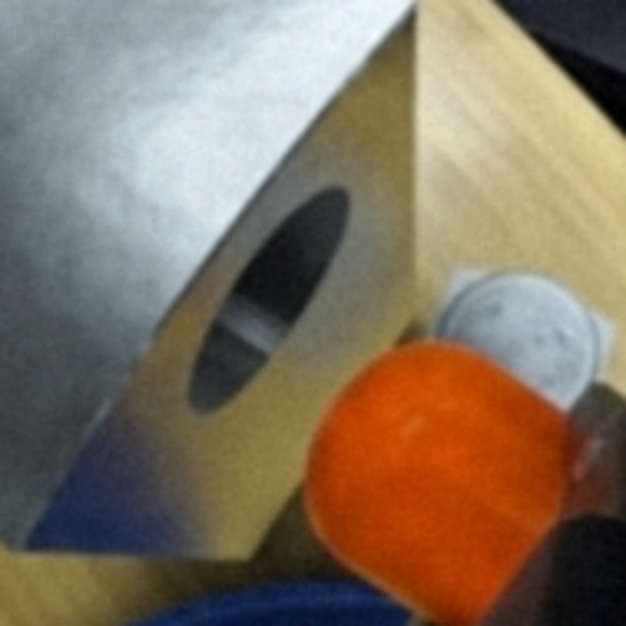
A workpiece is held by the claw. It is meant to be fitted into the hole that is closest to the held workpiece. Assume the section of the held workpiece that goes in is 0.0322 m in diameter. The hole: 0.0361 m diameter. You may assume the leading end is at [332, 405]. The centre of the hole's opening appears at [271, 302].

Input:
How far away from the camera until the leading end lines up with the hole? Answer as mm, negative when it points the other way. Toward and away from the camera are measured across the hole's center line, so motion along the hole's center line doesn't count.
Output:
2

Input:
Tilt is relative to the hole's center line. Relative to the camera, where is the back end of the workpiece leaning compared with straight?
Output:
Away from the camera

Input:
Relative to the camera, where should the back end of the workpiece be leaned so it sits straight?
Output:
Toward the camera
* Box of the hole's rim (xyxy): [188, 185, 350, 415]
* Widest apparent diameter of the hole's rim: 271 px
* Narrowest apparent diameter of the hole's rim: 74 px
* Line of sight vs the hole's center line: 74 degrees
